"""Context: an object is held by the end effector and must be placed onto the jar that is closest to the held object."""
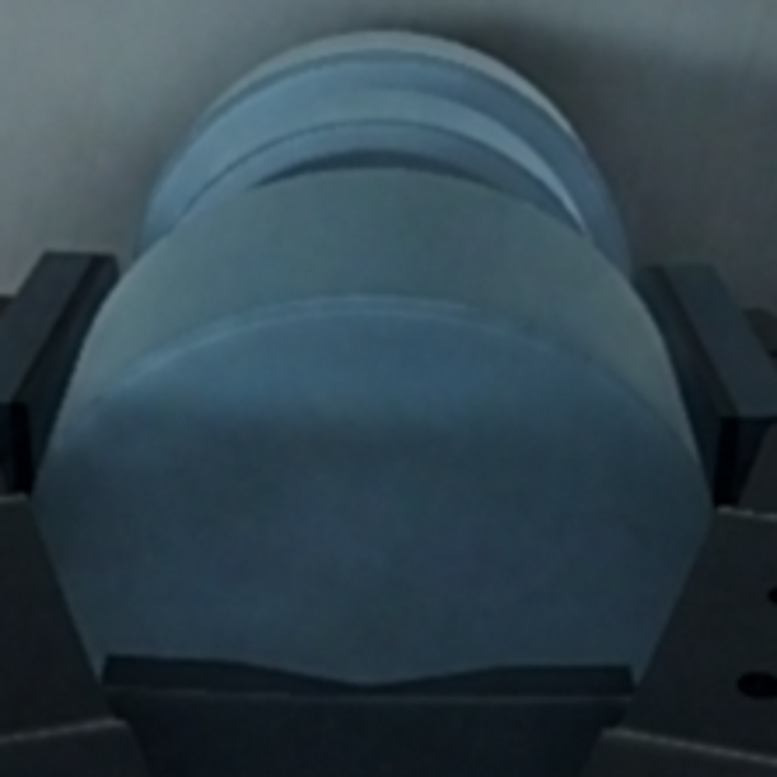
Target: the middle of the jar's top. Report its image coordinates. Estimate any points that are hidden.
(376, 357)

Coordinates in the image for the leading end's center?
(374, 446)

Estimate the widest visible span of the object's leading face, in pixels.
606 px

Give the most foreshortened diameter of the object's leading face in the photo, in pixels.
503 px

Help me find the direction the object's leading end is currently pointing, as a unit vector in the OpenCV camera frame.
[0.01, -0.29, 0.96]

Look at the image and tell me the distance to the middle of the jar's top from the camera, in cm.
14.6 cm

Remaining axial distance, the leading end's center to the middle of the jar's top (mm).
6.8 mm

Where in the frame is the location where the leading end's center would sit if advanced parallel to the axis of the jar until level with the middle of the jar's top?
(375, 419)

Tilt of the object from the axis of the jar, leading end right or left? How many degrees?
left, 1°

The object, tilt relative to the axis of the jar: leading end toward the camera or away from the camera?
toward

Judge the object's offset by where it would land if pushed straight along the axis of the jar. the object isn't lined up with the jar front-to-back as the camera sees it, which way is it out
back, away from the camera

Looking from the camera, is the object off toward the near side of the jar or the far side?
Far side
